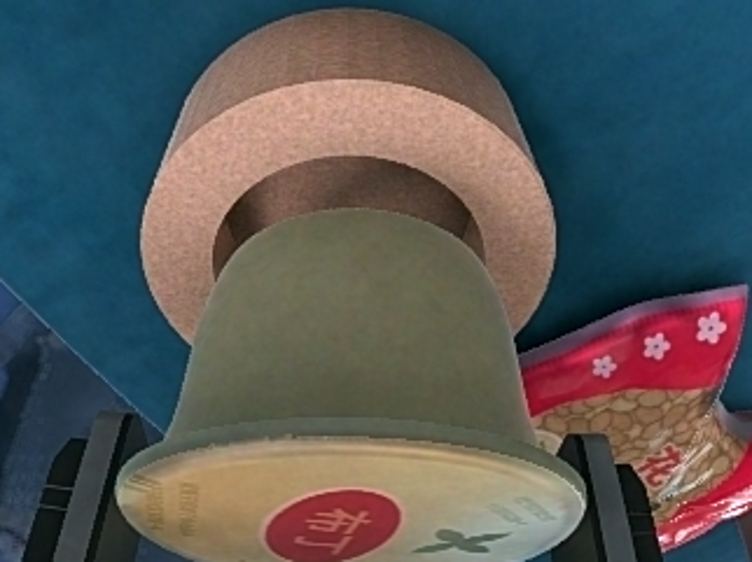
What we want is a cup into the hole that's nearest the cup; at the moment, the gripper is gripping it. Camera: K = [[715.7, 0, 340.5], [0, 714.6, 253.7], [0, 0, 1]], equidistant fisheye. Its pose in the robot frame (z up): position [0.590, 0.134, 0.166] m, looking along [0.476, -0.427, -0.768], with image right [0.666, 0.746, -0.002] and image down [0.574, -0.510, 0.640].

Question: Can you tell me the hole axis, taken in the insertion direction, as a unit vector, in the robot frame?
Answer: [0.00, 0.00, -1.00]
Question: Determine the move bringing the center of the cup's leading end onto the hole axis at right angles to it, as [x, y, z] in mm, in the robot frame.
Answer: [7.1, -8.0, 0.0]
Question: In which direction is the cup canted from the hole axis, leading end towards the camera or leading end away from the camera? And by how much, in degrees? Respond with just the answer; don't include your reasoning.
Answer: towards, 10°
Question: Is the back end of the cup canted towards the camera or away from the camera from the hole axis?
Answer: away
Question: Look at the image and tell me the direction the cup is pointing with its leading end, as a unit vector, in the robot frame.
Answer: [-0.11, 0.14, -0.98]
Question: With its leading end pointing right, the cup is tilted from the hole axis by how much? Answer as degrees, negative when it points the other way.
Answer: 2
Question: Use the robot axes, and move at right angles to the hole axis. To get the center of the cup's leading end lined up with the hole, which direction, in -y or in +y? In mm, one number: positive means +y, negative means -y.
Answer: -8
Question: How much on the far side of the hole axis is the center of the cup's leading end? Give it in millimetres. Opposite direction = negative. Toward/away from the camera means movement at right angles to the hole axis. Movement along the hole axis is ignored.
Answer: -11
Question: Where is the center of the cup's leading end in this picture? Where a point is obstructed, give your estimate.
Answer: (355, 294)
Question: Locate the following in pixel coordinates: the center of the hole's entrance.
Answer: (348, 271)
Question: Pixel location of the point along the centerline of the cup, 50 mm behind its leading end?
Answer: (350, 535)
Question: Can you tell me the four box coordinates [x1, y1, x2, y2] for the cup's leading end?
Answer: [223, 202, 488, 363]
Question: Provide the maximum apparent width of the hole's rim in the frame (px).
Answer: 272 px
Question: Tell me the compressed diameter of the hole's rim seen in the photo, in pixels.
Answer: 207 px
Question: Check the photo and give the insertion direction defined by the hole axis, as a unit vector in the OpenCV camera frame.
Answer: [0.00, -0.64, 0.77]
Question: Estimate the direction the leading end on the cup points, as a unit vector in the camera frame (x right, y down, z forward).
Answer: [0.03, -0.77, 0.64]
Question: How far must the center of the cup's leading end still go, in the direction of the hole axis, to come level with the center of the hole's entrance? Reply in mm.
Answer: 19 mm
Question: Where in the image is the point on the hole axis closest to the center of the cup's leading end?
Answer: (349, 331)
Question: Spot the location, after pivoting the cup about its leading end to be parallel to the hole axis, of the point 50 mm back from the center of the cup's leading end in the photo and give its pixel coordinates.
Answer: (359, 513)
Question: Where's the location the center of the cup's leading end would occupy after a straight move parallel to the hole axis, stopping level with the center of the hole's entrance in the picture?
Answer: (354, 236)
